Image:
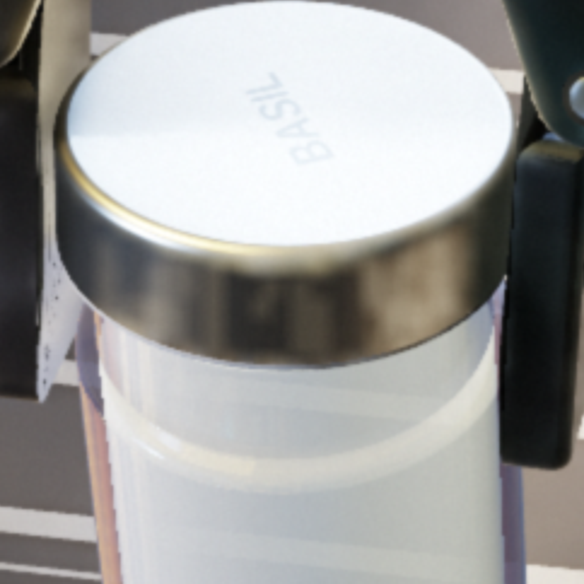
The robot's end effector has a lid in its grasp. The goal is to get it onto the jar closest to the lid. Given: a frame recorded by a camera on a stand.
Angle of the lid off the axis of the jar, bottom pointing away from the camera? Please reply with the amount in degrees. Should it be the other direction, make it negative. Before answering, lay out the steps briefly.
Bottom at [285, 237]
10 mm back along its center line: [285, 152]
If it were straight, that would be at [279, 162]
The difference has a component of 10.7 px farther from the camera
At about 7.06 px/mm, that's 10.7 / 7.06 = 1.5 mm
Its rear end leans asin(1.5 / 10) = 9° that way, so its bottom points closer to the camera
Answer: -9

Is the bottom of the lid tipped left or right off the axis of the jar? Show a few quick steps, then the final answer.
Bottom at [285, 237]
10 mm back along its center line: [285, 152]
If it were straight, that would be at [279, 162]
The difference has a component of 6.5 px right
At about 10.39 px/mm, that's 6.5 / 10.39 = 0.6 mm
Its rear end leans asin(0.6 / 10) = 3° that way, so its bottom points left
Answer: left
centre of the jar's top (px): [294, 317]
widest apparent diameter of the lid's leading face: 458 px
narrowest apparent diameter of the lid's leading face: 260 px
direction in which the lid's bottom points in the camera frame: [0.03, 0.83, 0.56]
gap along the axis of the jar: 12.7 mm
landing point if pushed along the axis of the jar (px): [292, 330]
